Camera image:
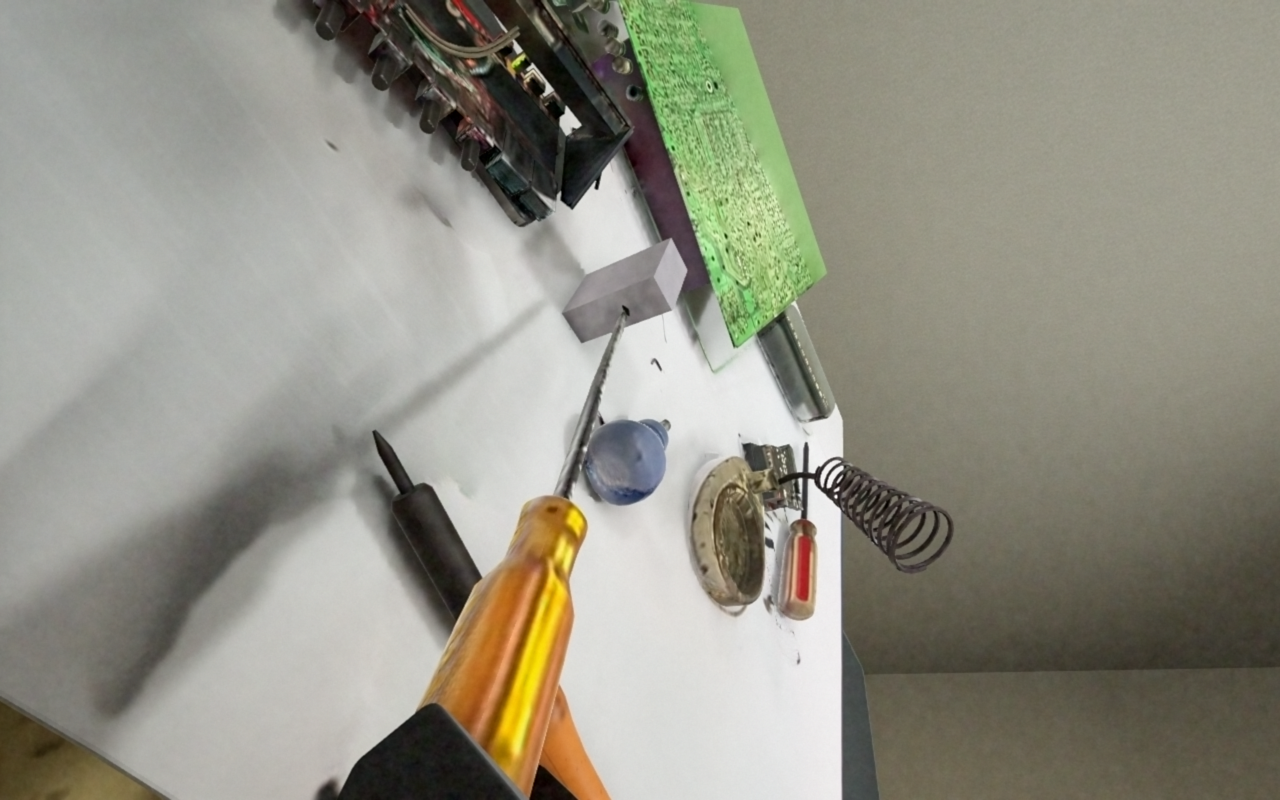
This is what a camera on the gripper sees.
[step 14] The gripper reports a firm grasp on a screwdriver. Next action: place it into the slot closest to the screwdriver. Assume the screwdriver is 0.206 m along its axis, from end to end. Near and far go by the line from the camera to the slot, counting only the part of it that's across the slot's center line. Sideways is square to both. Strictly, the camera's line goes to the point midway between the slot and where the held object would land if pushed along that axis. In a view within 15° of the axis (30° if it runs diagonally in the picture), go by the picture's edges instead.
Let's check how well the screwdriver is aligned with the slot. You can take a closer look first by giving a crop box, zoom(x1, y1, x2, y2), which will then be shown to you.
zoom(570, 270, 670, 370)
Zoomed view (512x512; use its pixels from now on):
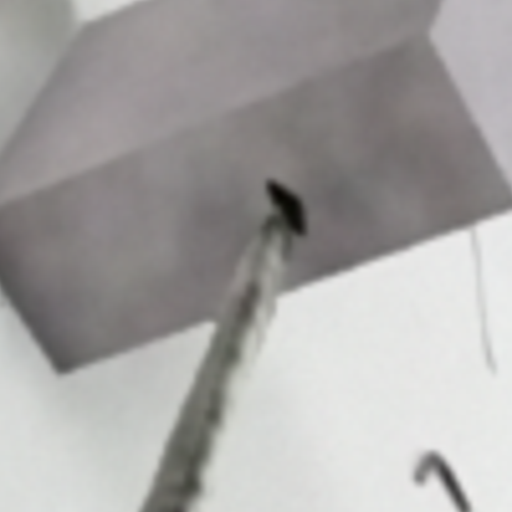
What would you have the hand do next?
Tilt the screwdriver's tail end 2 degrees left and 9 degrees farther from the camera, pivoting on its leading end. Shift the screwdriver 0.0006 m closer to the camera. Then slide it straight in.
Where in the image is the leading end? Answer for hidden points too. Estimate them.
(282, 221)
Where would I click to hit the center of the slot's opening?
(288, 206)
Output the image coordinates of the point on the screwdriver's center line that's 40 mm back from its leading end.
(202, 439)
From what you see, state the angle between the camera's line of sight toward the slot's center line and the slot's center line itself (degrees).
34 degrees
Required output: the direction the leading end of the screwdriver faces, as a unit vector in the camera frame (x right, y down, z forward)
[0.13, -0.54, 0.83]
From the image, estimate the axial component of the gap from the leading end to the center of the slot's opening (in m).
0.0016 m
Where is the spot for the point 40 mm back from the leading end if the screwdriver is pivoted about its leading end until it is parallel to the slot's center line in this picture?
(153, 488)
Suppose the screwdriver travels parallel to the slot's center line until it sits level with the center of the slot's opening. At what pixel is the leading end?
(286, 212)
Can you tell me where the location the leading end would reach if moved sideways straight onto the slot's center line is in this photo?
(284, 216)
